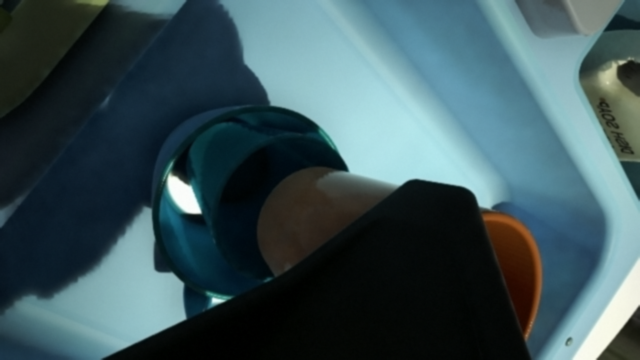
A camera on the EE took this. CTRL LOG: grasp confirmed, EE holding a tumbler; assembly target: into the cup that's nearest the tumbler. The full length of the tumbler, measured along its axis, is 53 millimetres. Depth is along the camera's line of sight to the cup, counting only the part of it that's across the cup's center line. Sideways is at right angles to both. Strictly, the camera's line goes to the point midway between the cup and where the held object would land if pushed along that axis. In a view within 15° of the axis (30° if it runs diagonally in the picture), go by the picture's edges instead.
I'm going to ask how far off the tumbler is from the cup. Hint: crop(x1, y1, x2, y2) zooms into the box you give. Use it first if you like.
crop(120, 50, 430, 360)
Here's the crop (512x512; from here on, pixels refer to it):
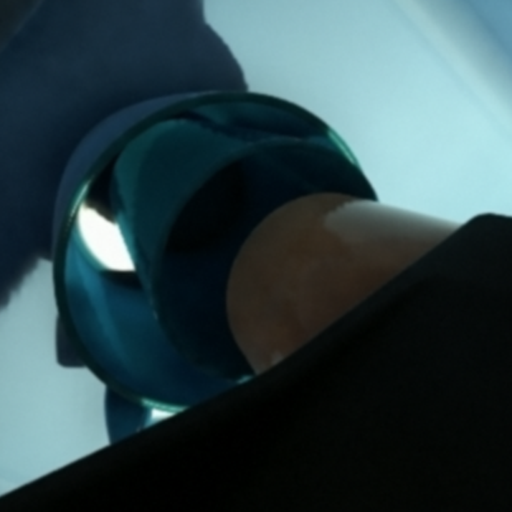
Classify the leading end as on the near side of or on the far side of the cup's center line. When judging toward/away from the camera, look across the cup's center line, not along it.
Far side
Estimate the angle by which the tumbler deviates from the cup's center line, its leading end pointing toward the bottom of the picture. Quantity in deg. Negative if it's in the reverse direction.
1.4
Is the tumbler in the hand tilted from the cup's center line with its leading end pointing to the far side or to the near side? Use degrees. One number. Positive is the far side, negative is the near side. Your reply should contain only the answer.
-0.9
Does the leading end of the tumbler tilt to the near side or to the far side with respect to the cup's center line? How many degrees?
0.9 deg to the near side
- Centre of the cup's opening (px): (279, 266)
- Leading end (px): (313, 284)
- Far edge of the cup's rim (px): (352, 323)
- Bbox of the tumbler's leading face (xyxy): [223, 191, 392, 372]
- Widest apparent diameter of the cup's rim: 241 px
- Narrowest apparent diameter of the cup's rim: 203 px
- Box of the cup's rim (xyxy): [161, 148, 379, 375]
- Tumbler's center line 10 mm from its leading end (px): (345, 307)
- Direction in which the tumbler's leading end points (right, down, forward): [-0.50, -0.26, 0.83]
